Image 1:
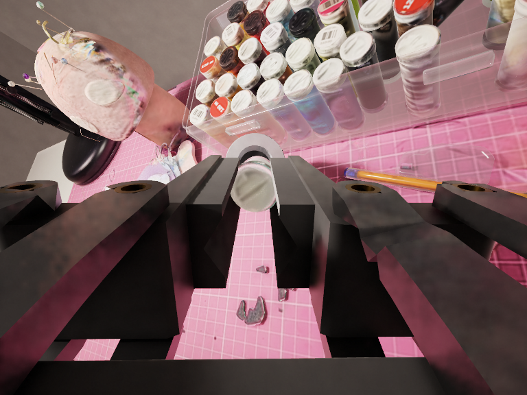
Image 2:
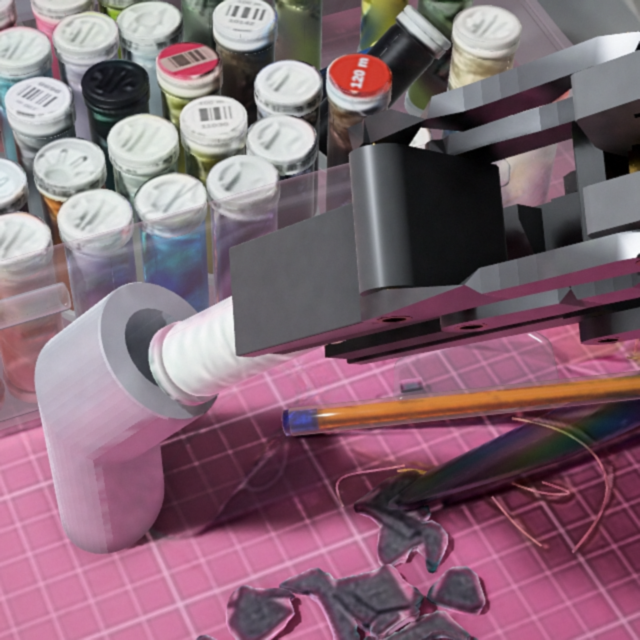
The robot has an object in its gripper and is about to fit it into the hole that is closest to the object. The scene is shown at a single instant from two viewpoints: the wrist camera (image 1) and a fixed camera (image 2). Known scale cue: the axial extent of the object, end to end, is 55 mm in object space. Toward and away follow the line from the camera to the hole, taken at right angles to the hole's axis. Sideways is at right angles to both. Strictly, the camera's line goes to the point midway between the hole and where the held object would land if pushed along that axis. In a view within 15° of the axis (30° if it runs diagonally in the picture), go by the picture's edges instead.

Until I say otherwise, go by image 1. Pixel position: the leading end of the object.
[258, 173]

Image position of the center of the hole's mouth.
[255, 163]

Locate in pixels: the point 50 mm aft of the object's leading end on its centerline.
[253, 182]

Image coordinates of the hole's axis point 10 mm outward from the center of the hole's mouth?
[255, 162]

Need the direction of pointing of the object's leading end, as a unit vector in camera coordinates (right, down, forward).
[0.01, -0.16, 0.99]

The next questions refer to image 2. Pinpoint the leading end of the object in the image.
[181, 366]

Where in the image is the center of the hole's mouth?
[163, 349]

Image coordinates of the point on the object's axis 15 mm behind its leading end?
[220, 345]

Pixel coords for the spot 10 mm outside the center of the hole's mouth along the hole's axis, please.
[188, 331]

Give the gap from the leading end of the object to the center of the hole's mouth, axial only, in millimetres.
3.2 mm

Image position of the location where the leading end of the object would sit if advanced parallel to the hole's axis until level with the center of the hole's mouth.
[173, 371]

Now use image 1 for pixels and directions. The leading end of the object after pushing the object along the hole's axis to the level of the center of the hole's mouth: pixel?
[258, 173]

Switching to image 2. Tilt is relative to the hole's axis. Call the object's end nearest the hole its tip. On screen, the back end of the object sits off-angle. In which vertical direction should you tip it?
Up

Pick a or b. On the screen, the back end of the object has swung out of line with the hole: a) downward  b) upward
a

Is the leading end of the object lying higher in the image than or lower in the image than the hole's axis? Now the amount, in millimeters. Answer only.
Lower, 5.7 mm

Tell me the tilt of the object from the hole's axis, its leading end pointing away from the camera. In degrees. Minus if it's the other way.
6

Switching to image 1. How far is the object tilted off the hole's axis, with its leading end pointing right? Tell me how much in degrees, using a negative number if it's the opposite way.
3

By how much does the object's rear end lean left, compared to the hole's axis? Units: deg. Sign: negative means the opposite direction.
3

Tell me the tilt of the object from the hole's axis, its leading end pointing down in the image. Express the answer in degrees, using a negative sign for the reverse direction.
-6

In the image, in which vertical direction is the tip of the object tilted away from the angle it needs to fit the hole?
Up
